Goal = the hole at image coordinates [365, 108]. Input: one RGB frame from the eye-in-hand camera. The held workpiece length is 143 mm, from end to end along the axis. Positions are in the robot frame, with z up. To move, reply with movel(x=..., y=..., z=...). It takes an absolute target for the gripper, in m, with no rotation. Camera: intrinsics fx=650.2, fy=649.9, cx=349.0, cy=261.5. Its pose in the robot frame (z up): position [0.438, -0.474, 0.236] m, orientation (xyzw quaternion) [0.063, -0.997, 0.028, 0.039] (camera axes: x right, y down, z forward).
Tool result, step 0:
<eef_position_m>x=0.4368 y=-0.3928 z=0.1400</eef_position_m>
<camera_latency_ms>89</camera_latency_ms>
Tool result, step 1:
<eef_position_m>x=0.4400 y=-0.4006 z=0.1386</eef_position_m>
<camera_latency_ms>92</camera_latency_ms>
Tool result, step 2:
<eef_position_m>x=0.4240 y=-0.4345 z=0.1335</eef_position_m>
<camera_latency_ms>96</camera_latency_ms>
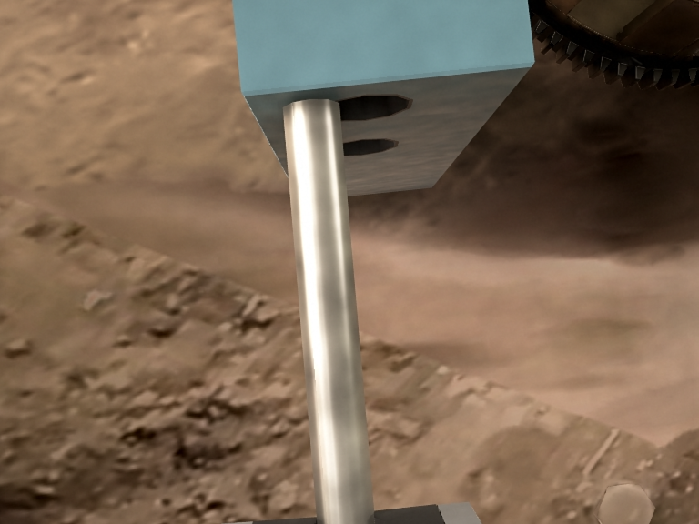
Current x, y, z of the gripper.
x=0.4240 y=-0.4345 z=0.1335

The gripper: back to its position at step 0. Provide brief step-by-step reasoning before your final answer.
Now at x=0.4240 y=-0.4345 z=0.1335
Move by x=0.0128 y=0.0417 z=0.0065
x: 0.4240 + 0.0128 = 0.4368
y: -0.4345 + 0.0417 = -0.3928
z: 0.1335 + 0.0065 = 0.1400
=> movel(x=0.4368, y=-0.3928, z=0.1400)
